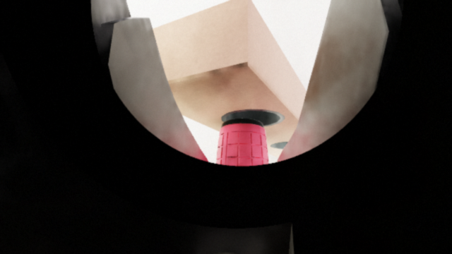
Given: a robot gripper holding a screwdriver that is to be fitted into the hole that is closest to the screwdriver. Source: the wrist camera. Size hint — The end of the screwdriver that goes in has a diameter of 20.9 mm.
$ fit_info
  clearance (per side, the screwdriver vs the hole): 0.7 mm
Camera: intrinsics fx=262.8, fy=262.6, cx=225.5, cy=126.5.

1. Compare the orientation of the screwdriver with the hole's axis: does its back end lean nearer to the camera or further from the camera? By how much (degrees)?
nearer, 1°
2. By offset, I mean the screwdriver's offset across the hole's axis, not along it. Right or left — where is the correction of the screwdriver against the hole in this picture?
Right
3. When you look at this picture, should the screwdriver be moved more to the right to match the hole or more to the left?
right
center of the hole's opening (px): (252, 119)
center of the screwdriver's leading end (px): (242, 121)
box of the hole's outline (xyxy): [225, 110, 280, 126]
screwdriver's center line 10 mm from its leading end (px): (242, 144)
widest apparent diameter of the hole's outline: 54 px
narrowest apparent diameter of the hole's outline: 16 px
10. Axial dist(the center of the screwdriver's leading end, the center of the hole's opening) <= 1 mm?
yes
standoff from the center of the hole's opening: 0.2 mm
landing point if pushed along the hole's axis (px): (242, 121)
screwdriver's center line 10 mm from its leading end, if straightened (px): (242, 144)
